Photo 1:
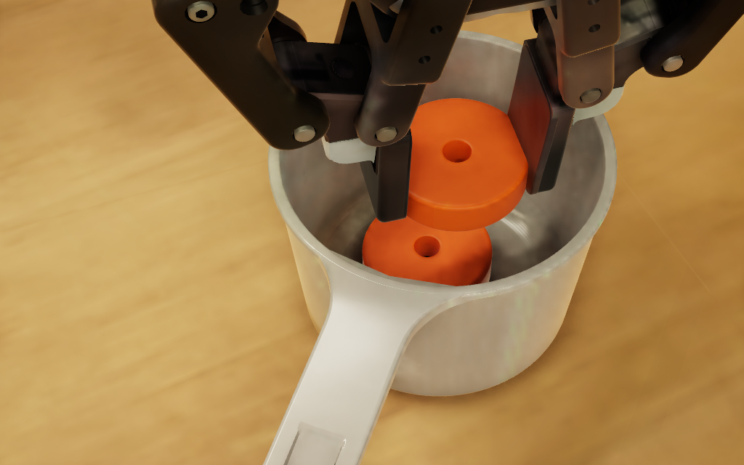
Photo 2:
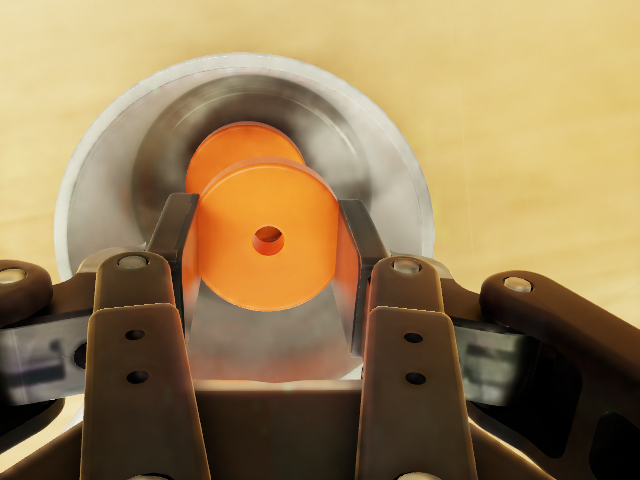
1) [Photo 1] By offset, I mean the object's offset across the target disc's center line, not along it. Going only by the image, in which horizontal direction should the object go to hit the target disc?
Leftward
